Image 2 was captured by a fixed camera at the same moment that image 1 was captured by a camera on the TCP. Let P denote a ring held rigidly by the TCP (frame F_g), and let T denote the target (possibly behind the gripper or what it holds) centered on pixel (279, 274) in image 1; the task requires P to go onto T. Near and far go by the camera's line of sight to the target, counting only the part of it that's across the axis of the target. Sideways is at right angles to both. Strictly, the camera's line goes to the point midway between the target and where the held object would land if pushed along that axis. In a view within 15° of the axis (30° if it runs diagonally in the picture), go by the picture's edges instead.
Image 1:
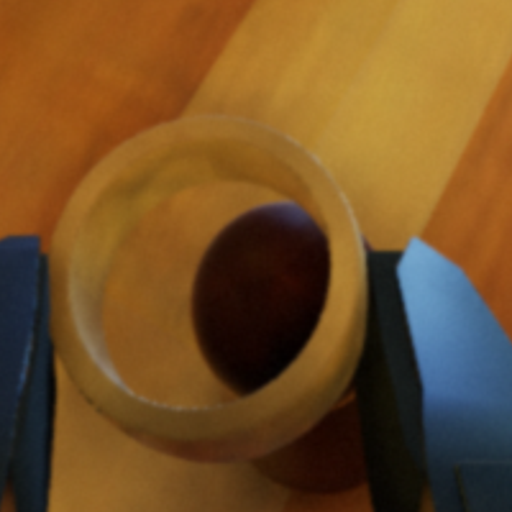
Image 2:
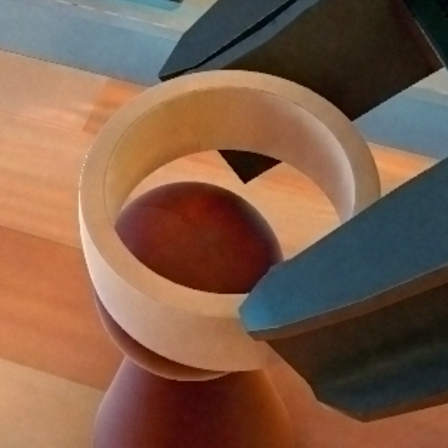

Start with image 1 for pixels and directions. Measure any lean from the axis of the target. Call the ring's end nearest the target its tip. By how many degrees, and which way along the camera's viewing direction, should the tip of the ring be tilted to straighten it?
2° away from the camera
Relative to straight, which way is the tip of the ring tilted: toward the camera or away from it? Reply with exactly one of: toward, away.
toward
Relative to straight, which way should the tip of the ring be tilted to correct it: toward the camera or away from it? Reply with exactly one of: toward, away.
away
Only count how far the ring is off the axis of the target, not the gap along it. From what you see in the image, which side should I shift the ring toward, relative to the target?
The right
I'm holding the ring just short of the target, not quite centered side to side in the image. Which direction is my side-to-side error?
Leftward.
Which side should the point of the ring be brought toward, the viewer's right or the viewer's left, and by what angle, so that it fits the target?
The viewer's left, 2°
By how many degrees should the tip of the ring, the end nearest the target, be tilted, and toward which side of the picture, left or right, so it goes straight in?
2° to the left
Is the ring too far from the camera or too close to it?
Too close to the camera, by 0.8 mm.
